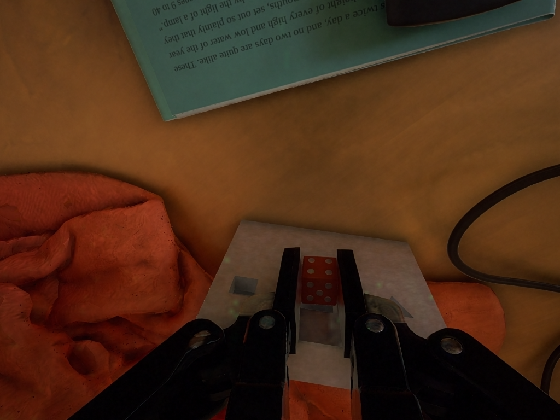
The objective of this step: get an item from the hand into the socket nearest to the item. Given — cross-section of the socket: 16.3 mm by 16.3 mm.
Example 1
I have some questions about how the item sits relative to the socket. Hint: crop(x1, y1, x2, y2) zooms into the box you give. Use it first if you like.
crop(270, 230, 370, 330)
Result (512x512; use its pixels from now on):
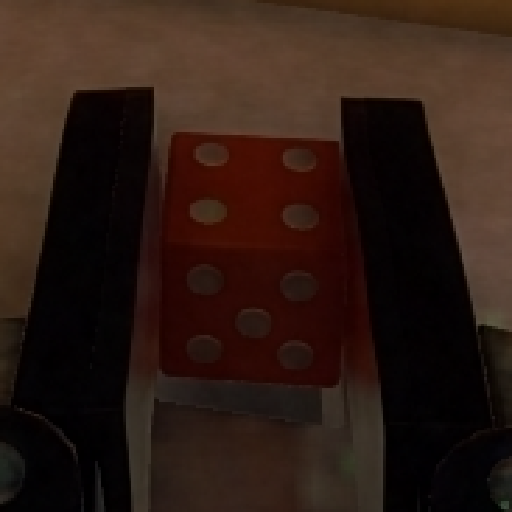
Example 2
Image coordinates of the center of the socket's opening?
(248, 343)
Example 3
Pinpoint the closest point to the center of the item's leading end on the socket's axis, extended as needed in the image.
(255, 310)
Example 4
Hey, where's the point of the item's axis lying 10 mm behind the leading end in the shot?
(253, 231)
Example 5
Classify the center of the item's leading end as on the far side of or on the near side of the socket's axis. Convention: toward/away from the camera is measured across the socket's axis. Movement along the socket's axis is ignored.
Near side
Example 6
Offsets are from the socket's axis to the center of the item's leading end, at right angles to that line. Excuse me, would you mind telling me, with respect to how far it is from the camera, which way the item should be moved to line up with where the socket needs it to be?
Farther from the camera
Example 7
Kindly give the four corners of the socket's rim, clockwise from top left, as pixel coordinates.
(161, 267), (336, 293), (345, 429), (151, 399)
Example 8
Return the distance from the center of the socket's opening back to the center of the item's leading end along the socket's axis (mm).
4.0 mm
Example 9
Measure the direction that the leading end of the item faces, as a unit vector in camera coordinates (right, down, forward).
[0.04, 0.88, 0.47]
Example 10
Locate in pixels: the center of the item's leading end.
(250, 322)
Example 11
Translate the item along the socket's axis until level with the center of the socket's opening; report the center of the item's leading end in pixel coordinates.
(243, 356)
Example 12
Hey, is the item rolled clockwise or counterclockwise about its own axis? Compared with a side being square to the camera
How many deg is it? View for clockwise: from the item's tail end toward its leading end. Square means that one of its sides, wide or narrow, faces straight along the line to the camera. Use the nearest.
0°
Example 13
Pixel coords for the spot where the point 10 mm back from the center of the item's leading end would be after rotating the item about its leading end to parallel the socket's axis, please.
(268, 232)
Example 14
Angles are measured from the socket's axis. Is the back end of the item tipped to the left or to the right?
left
